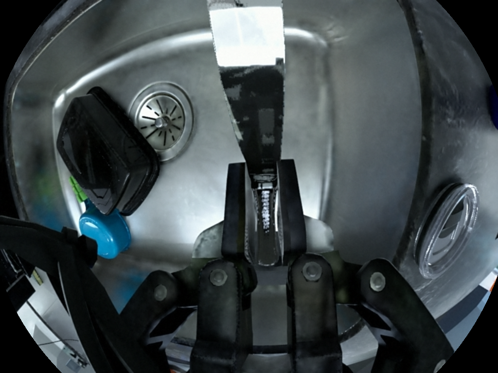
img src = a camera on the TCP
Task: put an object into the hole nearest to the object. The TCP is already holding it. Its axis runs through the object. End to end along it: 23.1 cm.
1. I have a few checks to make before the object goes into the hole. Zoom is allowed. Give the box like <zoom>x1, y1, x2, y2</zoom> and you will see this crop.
<zoom>230, 190, 330, 290</zoom>
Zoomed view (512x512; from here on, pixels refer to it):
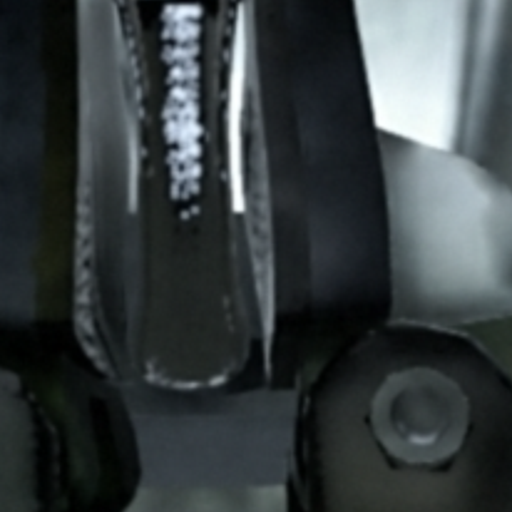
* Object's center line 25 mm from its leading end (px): (188, 322)
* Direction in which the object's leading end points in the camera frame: [0.09, 0.67, 0.74]

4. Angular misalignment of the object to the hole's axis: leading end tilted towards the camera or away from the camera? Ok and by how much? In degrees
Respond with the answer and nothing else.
2° away

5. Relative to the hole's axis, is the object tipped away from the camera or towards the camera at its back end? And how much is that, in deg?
2° towards
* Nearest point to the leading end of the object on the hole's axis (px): (220, 350)
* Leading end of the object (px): (189, 370)
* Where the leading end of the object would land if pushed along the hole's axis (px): (188, 383)
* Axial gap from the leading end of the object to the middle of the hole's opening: 7.3 mm

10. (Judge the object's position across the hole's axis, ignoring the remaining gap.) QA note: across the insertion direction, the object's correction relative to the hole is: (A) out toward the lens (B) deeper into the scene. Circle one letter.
B
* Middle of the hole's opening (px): (218, 364)
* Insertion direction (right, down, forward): [0.07, 0.70, 0.71]
